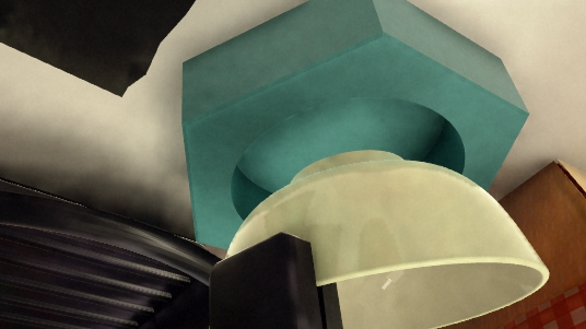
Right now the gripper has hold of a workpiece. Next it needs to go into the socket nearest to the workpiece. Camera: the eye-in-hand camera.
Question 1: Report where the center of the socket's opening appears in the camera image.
[348, 185]

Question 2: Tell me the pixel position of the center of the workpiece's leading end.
[348, 179]

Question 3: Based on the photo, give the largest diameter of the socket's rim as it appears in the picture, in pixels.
237 px

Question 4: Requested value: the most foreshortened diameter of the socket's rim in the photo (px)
146 px

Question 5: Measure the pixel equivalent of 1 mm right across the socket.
3.1

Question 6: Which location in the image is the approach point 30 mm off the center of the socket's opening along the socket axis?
[365, 265]

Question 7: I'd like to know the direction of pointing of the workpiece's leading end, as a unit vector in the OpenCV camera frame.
[-0.15, -0.90, 0.40]

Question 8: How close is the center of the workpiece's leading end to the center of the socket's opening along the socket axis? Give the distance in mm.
16 mm

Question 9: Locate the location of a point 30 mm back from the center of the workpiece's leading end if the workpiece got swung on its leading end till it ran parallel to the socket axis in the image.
[369, 275]

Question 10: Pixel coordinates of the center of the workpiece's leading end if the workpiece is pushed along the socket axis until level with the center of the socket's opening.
[339, 137]

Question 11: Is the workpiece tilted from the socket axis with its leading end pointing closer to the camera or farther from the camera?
closer

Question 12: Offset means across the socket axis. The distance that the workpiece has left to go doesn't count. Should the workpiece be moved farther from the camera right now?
Yes
